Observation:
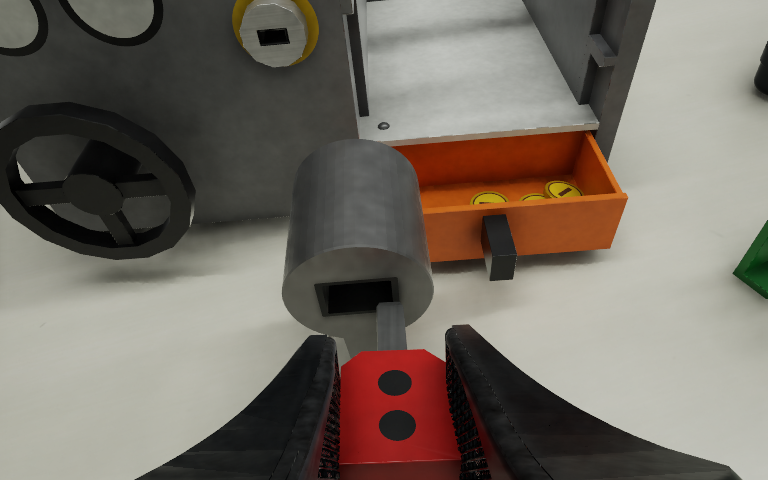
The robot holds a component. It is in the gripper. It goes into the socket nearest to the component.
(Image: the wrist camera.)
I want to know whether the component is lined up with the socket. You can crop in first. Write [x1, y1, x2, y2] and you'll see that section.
[180, 130, 530, 480]
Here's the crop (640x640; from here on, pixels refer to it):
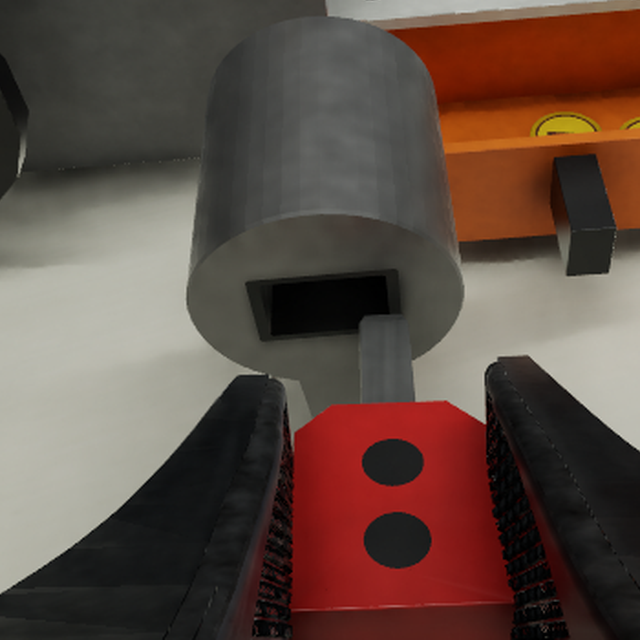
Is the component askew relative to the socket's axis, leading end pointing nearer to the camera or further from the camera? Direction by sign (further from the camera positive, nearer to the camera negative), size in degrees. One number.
15
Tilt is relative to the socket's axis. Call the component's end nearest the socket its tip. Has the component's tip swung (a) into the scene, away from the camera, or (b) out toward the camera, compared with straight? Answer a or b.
a
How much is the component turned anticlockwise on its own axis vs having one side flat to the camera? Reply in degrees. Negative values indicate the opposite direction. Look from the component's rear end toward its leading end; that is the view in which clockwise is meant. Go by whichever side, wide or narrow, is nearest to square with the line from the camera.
-2
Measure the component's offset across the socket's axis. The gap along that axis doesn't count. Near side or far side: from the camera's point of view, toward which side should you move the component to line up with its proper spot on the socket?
Near side
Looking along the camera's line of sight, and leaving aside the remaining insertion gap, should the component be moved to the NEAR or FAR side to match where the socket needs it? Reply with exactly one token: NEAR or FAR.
NEAR
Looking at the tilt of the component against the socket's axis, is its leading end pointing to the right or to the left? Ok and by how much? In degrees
Right, 1°
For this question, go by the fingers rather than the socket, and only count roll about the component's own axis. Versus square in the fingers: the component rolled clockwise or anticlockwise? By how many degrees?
Clockwise, 2°
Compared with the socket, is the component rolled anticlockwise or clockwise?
Clockwise
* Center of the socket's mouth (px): (326, 306)
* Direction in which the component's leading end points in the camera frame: [-0.03, -0.53, 0.85]
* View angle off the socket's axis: 53°
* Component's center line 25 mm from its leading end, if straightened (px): (392, 454)
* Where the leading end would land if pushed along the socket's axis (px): (382, 309)
